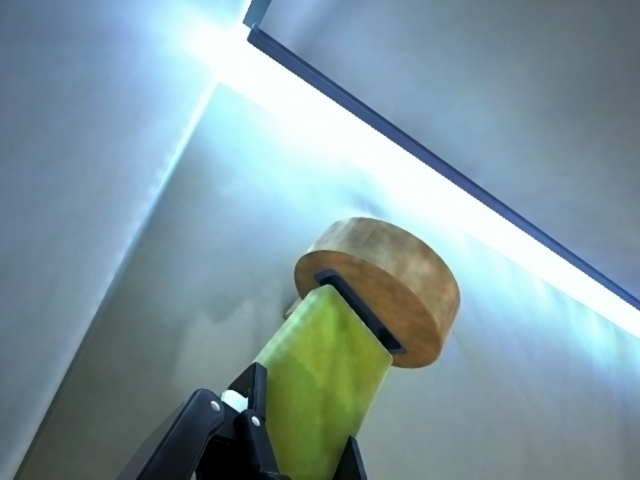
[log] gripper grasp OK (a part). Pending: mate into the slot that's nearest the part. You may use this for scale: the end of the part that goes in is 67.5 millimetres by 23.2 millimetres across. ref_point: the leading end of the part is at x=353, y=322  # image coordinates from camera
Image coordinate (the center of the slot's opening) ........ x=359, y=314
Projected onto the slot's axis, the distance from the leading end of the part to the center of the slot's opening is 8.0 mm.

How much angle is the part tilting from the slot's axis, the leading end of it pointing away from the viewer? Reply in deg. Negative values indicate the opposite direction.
6
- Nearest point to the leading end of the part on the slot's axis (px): x=353, y=323
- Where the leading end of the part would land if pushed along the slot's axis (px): x=359, y=313
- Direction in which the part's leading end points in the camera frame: [0.52, -0.55, 0.65]
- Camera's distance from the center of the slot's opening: 23.3 cm
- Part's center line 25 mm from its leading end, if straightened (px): x=333, y=353
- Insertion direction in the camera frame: [0.55, -0.61, 0.57]
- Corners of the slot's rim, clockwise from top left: x=316, y=280, x=336, y=273, x=404, y=349, x=379, y=349
